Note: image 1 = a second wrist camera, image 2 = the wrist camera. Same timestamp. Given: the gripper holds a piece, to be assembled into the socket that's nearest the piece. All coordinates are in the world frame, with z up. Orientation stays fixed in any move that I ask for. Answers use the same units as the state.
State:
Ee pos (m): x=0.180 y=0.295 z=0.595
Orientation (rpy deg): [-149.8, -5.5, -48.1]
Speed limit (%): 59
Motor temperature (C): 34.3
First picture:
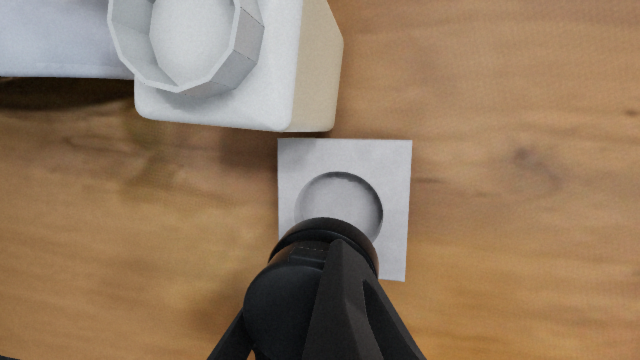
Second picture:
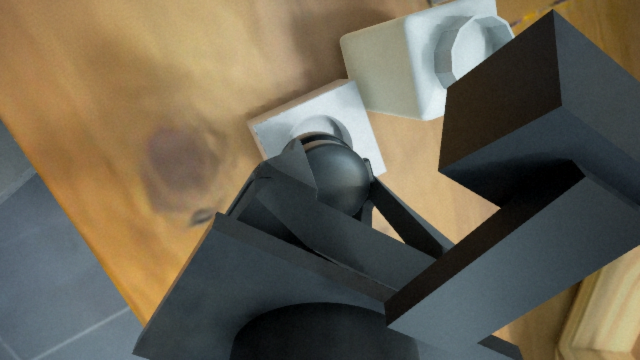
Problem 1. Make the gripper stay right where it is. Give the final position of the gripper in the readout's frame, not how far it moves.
x=0.180 y=0.295 z=0.595
